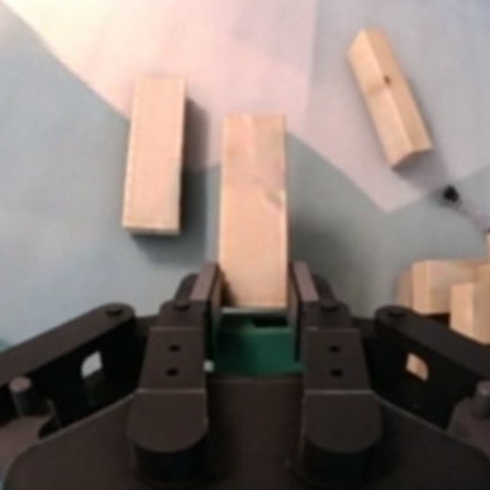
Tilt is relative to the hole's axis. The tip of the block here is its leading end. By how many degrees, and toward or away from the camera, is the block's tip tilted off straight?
11 degrees, toward the camera.
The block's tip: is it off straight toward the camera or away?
Toward, by 11°.
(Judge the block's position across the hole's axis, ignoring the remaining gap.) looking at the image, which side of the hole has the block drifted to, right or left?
left
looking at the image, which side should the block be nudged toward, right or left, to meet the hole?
right
